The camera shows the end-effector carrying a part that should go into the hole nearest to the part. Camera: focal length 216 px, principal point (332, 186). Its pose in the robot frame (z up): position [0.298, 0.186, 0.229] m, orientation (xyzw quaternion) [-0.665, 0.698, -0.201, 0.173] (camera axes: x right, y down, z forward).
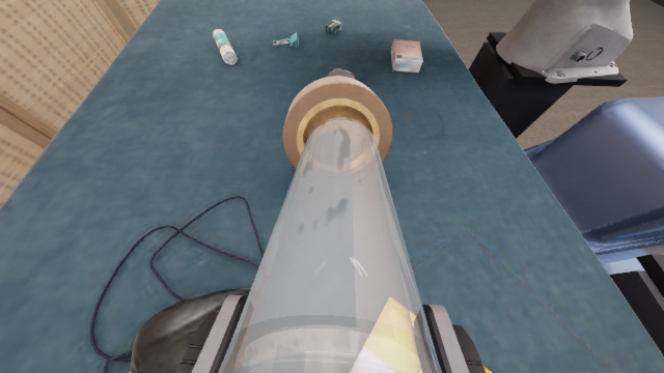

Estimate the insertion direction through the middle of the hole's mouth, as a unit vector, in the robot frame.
[0.91, 0.01, -0.40]
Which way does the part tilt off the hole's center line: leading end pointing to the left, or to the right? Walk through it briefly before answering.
Leading end at (341, 151)
50 mm back along its center line: (339, 180)
If it were straight, that would be at (348, 180)
The difference has a component of 8.1 px to the left
At about 1.32 px/mm, that's 8.1 / 1.32 = 6.1 mm
Its back end leans asin(6.1 / 50) = 7° that way, so its leading end points to the right
So: Right
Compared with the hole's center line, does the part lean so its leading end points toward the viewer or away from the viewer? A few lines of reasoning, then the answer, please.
Leading end at (341, 151)
50 mm back along its center line: (339, 180)
If it were straight, that would be at (348, 180)
The difference has a component of 2.2 px toward the viewer
At about 1.08 px/mm, that's 2.2 / 1.08 = 2.0 mm
Its back end leans asin(2.0 / 50) = 2° that way, so its leading end points away from the viewer
So: Away
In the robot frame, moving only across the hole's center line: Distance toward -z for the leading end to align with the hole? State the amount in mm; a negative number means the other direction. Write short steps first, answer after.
Move to the right ≈ -0.3 mm, along [0.11, -0.97, 0.21]
Move away from the viewer ≈ -4.5 mm, along [-0.39, -0.24, -0.89]
z: -0.3 × 0.21 + -4.5 × -0.89 = 3.9 mm
So: -3.9
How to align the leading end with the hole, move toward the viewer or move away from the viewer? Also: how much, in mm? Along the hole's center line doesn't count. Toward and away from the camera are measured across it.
Toward, 4.5 mm
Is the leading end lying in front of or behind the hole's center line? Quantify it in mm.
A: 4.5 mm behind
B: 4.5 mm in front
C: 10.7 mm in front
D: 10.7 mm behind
A
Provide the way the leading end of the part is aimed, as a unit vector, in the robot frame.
[0.90, -0.12, -0.41]
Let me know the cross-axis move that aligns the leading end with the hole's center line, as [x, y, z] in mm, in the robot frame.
[1.7, 1.4, 4.0]
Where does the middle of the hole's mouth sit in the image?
(338, 141)
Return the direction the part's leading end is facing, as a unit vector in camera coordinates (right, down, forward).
[0.05, -0.57, 0.82]
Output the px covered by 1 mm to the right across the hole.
1.0
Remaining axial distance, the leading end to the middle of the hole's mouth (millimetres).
13.3 mm
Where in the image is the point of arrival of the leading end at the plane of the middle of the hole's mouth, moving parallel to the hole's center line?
(339, 145)
